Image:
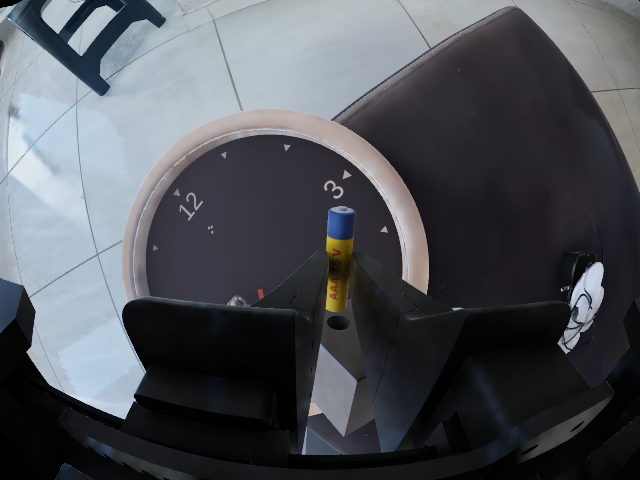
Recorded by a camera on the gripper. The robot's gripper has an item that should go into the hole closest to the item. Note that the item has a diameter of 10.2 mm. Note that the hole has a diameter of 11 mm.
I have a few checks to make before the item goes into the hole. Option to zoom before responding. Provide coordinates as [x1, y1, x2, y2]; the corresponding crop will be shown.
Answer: [260, 220, 410, 370]
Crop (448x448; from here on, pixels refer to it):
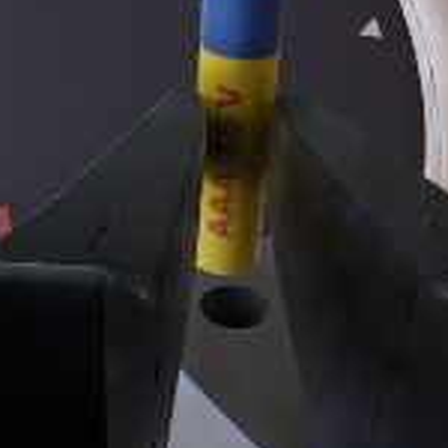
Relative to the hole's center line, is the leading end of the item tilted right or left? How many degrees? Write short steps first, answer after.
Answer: Leading end at (223, 257)
30 mm back along its center line: (238, 67)
If it were straight, that would be at (240, 67)
The difference has a component of 1.7 px left
At about 7.65 px/mm, that's 1.7 / 7.65 = 0.2 mm
Its tail end leans asin(0.2 / 30) = 0° that way
Answer: 0°
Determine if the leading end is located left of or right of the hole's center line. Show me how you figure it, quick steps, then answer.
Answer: Leading end at (223, 257), hole at (234, 306)
Gap along the axis ≈ 11.3 mm
Pushed straight in, it lands at (217, 316)
Its miss has a component of 16.0 px left
Scale that way ≈ 6.44 px/mm
Offset = 16.0 / 6.44 = 2.5 mm
Answer: Left
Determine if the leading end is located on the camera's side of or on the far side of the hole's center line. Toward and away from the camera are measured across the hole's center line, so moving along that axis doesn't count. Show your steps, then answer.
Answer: Leading end at (223, 257), hole at (234, 306)
Gap along the axis ≈ 11.3 mm
Pushed straight in, it lands at (217, 316)
Its miss has a component of 11.9 px towards the camera
Scale that way ≈ 3.94 px/mm
Offset = 11.9 / 3.94 = 3.0 mm
Answer: Camera's side
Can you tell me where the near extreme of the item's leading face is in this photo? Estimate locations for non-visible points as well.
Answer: (220, 277)
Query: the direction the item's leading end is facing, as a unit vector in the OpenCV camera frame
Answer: [-0.04, 0.93, 0.37]
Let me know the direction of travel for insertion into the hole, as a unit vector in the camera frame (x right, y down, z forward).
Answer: [-0.05, 0.93, 0.36]
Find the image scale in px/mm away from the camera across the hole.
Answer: 3.9
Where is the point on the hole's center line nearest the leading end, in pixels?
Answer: (241, 247)
